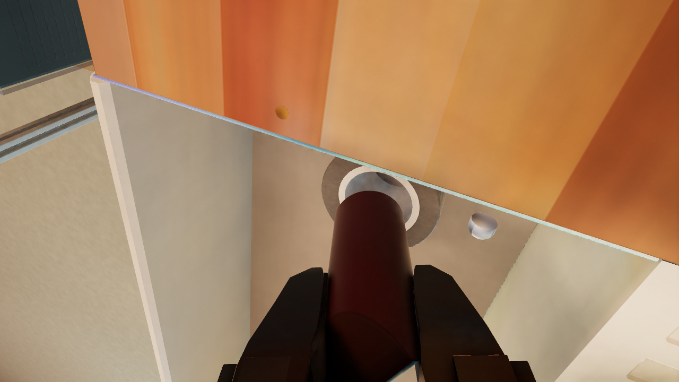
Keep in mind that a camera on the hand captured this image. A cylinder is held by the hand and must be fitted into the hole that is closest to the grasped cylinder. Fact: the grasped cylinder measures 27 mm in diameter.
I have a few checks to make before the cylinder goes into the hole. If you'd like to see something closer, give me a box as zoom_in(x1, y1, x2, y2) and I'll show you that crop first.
zoom_in(150, 42, 490, 382)
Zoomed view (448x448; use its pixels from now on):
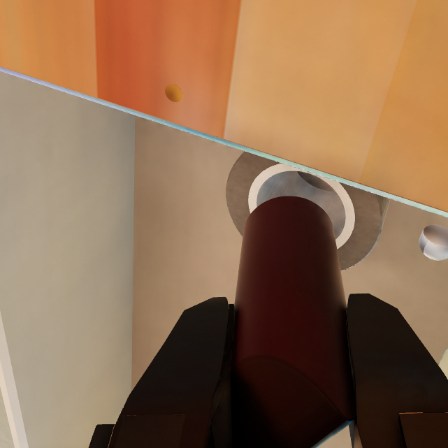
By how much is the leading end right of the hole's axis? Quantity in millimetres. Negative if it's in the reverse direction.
0.3
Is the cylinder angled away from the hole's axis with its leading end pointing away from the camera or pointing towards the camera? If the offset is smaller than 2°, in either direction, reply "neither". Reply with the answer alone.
Away
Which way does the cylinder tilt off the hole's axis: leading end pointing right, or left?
Left
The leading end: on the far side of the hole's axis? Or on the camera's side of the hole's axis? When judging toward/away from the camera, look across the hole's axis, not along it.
Camera's side
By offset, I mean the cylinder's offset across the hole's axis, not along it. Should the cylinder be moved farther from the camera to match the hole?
Yes
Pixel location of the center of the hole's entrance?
[299, 211]
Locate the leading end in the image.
[288, 234]
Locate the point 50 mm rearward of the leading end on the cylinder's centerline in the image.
[291, 355]
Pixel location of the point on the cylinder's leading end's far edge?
[272, 269]
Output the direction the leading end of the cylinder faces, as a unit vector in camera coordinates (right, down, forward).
[0.05, -0.46, 0.89]
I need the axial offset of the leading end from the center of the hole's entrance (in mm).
18.5 mm
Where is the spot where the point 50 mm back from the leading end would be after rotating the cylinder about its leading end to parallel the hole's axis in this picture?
[221, 362]
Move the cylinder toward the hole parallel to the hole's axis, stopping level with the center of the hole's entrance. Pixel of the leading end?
[305, 202]
